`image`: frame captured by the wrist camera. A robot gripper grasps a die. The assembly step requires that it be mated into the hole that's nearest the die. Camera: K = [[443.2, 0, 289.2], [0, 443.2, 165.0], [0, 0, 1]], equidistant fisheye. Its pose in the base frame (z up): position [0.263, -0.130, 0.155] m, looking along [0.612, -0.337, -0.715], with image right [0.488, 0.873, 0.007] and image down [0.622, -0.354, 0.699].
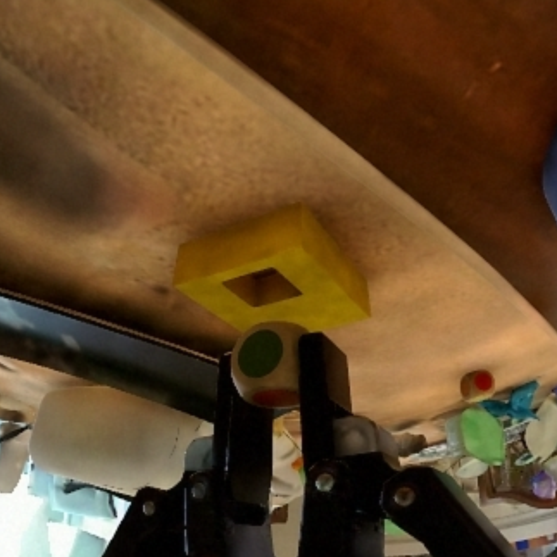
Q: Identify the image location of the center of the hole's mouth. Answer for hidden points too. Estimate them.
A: (262, 289)
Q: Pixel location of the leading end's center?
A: (278, 335)
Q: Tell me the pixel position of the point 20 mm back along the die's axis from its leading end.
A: (277, 395)
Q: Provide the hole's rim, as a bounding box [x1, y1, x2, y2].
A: [219, 266, 304, 308]
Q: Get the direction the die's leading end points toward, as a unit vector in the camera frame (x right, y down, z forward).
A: [-0.01, -0.64, 0.76]
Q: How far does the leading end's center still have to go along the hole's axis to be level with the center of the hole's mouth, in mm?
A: 23 mm
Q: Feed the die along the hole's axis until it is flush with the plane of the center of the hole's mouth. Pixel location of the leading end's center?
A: (278, 274)
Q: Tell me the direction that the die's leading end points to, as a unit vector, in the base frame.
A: [0.06, -0.04, -1.00]
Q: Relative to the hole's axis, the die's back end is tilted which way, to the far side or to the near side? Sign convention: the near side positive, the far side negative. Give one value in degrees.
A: 4
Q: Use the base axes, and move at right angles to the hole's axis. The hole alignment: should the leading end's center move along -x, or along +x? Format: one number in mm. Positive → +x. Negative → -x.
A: 6
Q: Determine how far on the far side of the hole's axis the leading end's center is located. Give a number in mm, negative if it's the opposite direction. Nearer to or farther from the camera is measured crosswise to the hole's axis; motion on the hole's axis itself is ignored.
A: -11
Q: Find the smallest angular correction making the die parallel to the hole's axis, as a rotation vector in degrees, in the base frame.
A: [2, 4, 0]
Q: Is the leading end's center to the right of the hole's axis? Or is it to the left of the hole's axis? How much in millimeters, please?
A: right, 5 mm
